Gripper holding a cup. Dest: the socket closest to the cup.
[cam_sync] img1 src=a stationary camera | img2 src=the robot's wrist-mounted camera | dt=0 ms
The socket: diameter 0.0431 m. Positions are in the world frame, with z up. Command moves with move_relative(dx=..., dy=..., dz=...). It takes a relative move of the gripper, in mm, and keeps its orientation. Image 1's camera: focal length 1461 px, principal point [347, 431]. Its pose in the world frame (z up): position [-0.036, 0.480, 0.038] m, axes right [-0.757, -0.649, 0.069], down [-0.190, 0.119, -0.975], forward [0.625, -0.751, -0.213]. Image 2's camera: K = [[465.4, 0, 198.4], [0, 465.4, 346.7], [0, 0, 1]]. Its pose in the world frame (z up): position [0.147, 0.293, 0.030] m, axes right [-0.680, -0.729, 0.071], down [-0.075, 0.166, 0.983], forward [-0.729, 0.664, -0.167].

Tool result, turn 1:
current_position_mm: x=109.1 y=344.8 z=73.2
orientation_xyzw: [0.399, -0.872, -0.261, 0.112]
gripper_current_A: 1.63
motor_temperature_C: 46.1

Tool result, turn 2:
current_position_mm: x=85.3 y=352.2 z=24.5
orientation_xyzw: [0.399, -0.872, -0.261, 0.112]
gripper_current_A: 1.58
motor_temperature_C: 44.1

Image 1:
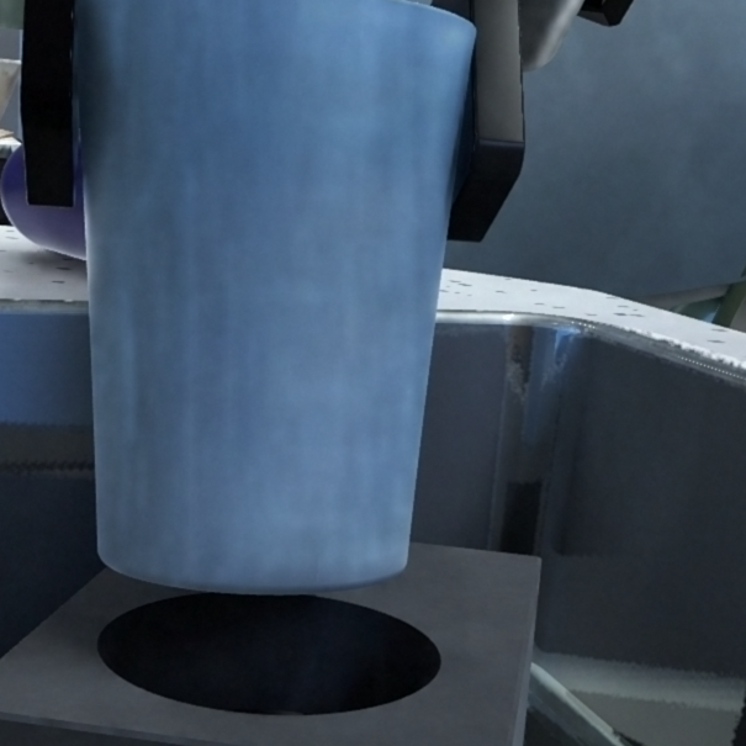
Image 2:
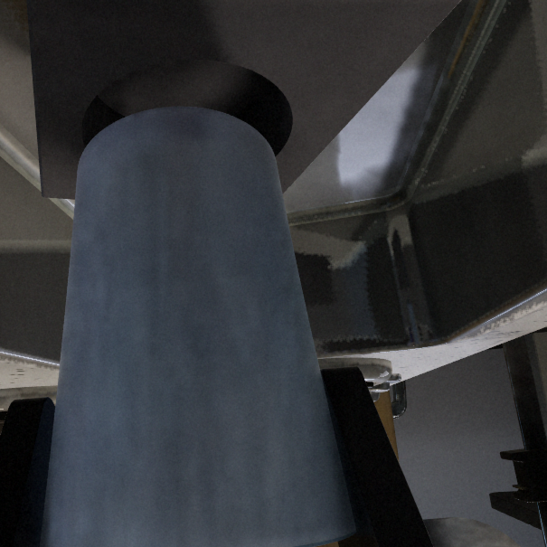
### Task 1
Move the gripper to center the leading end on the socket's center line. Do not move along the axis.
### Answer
move_relative(dx=-3.9, dy=0.0, dz=0.0)

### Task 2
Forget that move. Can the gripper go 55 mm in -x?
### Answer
move_relative(dx=-55.0, dy=0.0, dz=0.0)
